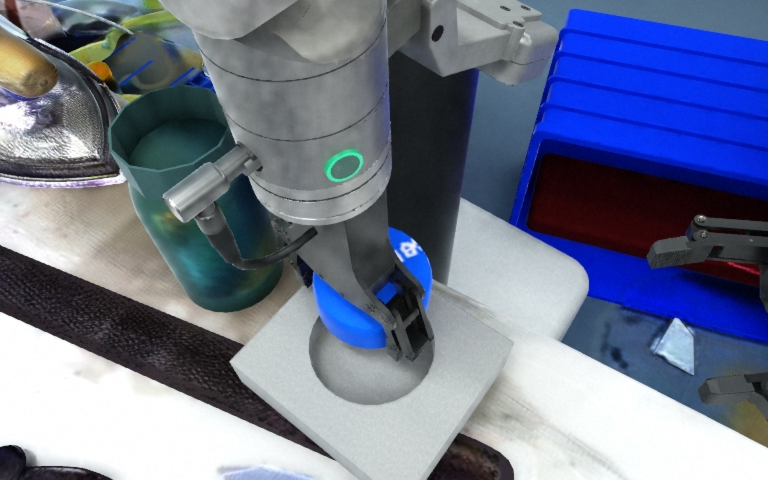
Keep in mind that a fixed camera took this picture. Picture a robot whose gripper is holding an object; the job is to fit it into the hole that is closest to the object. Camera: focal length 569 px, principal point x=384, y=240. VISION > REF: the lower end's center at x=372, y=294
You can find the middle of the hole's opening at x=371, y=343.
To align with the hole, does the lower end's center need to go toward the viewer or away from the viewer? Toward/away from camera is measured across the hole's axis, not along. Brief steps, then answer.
Lower end at x=372, y=294, hole at x=371, y=343
Gap along the axis ≈ 3.6 mm
Pushed straight in, it lands at x=372, y=297
Its miss has a component of 45.7 px away from the viewer
Scale that way ≈ 1.42 px/mm
Offset = 45.7 / 1.42 = 32.2 mm
=> Toward

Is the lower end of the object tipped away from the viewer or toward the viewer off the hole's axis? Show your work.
If it were straight, the object would be seen about 29° from end-on
It's seen about 25° from end-on
Its tail end leans 29 - 25 = 4° toward the viewer, so its lower end points away from the viewer
=> Away

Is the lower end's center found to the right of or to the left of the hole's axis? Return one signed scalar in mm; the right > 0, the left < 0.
2.9

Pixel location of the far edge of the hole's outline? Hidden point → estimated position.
x=367, y=288

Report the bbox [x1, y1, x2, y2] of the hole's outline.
[308, 288, 434, 405]

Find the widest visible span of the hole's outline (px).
126

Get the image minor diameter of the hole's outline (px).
115

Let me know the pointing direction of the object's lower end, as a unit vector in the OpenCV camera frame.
[0.03, 0.51, 0.86]
